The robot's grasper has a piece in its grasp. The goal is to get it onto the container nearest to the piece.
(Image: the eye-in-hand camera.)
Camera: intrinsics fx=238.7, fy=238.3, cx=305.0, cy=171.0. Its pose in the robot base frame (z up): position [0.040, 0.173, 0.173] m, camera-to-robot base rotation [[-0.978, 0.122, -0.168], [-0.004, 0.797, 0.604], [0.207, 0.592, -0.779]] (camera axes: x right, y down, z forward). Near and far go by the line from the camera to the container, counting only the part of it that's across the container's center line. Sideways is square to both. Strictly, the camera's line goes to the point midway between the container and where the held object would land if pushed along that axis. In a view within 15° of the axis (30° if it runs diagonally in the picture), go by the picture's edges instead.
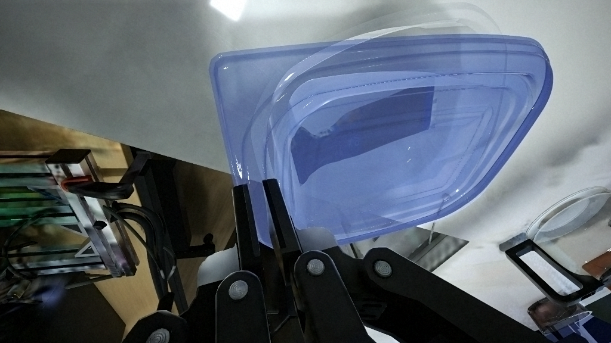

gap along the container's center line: 9.5 mm
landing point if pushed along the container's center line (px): [384, 155]
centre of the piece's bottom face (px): [393, 164]
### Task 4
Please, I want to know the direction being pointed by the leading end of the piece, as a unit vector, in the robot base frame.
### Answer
[0.08, -0.07, -0.99]
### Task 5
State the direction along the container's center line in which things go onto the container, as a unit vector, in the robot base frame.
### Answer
[0.00, 0.00, -1.00]
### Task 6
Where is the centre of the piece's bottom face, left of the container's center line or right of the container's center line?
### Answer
left
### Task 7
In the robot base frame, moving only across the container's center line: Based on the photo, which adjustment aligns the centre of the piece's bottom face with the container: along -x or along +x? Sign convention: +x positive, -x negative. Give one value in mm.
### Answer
-15.7
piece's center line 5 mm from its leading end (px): [398, 170]
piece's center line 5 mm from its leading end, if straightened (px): [397, 170]
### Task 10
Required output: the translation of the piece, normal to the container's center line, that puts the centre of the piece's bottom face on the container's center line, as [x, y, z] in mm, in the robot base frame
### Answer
[-15.7, 15.0, 0.0]
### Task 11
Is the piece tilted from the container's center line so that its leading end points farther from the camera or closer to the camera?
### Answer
closer
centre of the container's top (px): [403, 172]
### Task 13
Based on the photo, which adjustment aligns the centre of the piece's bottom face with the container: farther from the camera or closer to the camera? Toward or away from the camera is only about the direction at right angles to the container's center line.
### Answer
farther
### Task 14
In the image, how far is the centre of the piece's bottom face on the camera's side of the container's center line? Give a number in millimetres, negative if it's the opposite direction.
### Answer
21.7
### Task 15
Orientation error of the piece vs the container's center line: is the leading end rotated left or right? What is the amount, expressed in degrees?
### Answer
left, 1°
